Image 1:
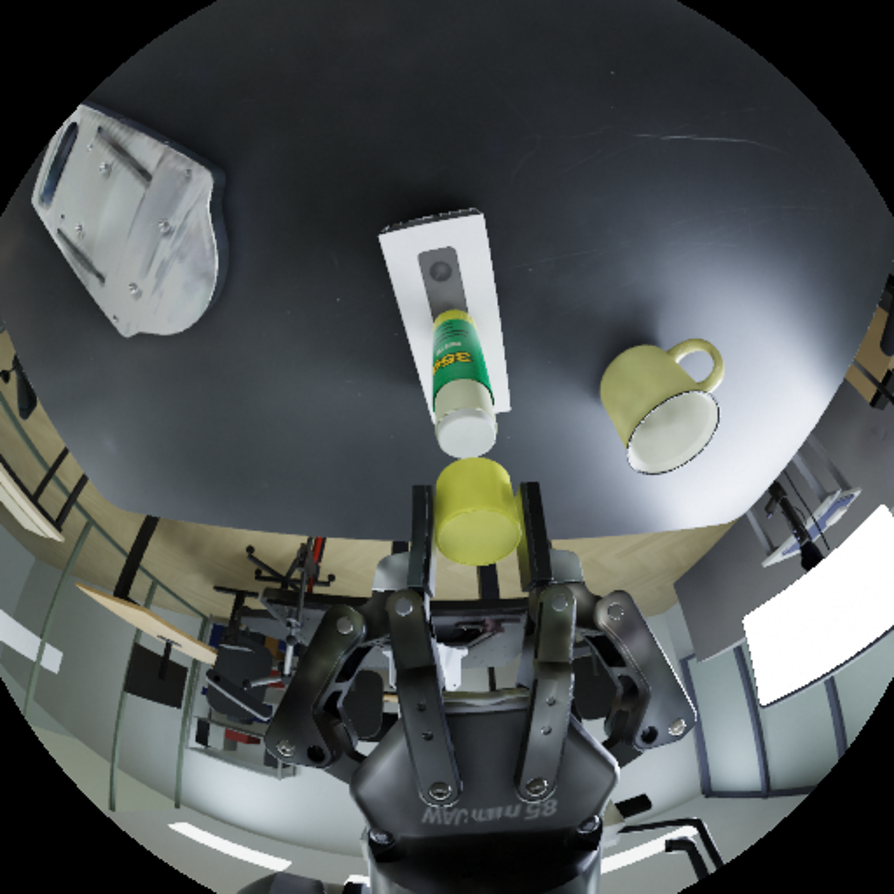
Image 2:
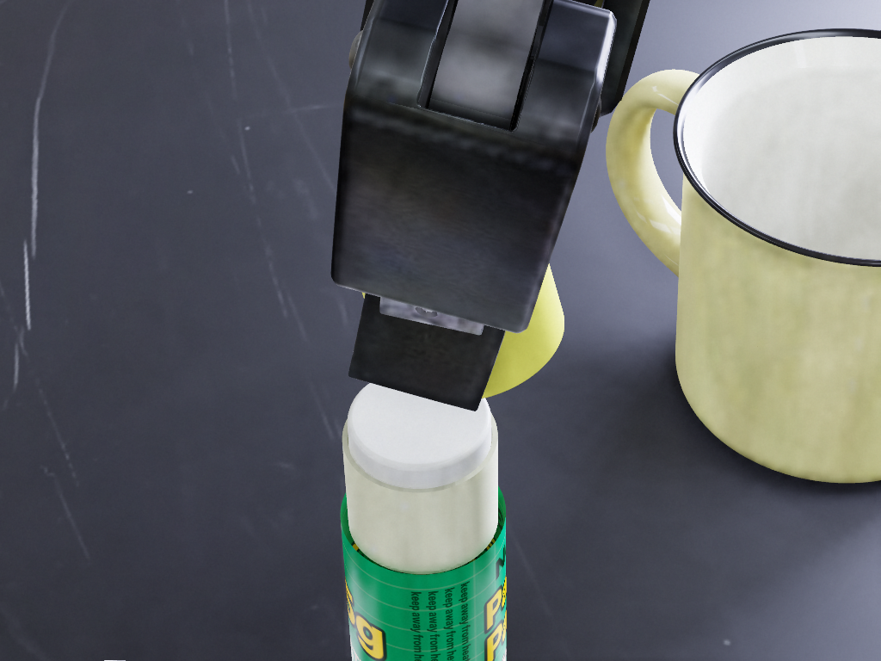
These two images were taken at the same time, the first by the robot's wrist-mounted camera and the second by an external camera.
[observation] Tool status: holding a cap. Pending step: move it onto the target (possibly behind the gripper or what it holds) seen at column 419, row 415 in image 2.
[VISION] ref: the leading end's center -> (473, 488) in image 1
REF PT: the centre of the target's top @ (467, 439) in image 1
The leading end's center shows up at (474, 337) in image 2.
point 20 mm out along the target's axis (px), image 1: (471, 474)
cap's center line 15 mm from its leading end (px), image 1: (475, 512)
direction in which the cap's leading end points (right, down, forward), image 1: [0.00, -0.52, 0.85]
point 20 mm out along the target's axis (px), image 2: (415, 329)
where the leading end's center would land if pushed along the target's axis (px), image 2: (476, 418)
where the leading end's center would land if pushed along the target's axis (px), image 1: (469, 455)
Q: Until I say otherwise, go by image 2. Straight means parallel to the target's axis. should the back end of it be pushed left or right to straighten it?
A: right
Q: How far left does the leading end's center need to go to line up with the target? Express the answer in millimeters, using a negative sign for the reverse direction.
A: 9.8
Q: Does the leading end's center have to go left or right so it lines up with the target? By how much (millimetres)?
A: 9.8 mm left
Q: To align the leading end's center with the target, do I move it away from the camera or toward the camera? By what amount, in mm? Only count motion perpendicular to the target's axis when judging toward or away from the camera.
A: 1.1 mm away
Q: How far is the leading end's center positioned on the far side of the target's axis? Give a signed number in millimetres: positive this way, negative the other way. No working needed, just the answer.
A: -1.1
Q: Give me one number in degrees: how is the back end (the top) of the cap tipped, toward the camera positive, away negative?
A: -2°
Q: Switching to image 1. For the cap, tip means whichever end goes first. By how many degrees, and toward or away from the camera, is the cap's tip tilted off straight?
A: 13 degrees, away from the camera.
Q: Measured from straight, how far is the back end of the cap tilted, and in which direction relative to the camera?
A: 13°, toward the camera
